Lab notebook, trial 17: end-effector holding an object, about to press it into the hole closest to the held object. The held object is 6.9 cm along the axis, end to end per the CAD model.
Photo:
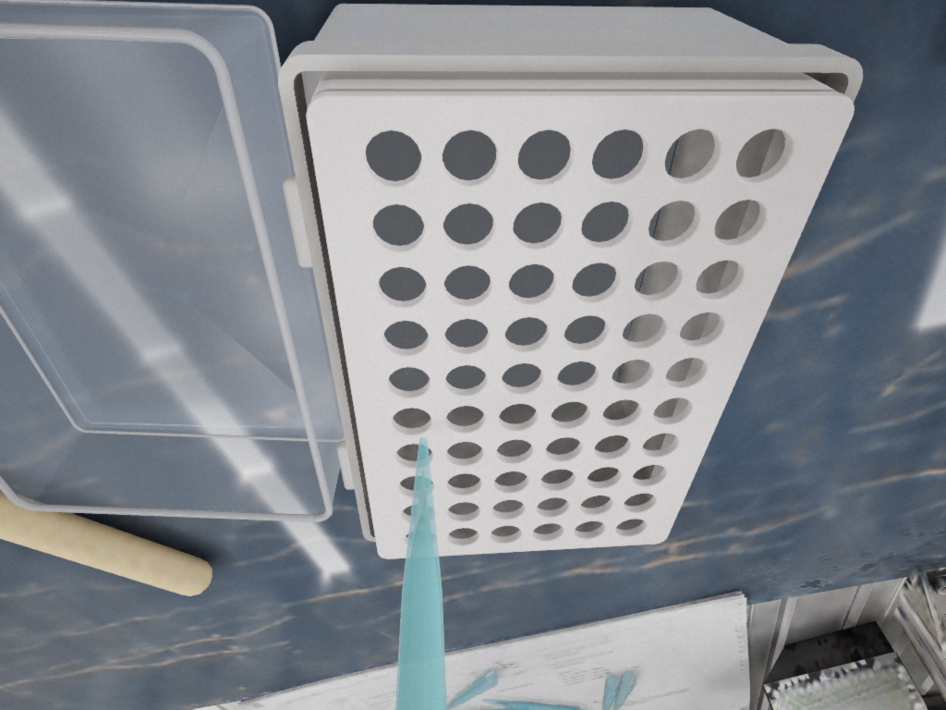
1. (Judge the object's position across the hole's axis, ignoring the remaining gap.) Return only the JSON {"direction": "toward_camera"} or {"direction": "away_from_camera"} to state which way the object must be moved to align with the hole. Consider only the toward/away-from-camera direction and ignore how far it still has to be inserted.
{"direction": "toward_camera"}
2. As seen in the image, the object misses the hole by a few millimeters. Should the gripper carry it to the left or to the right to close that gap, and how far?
To the left, 2.3 mm
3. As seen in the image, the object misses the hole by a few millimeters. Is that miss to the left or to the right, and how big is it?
To the right, 2.3 mm
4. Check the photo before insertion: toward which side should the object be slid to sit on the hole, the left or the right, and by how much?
The left, 2.3 mm
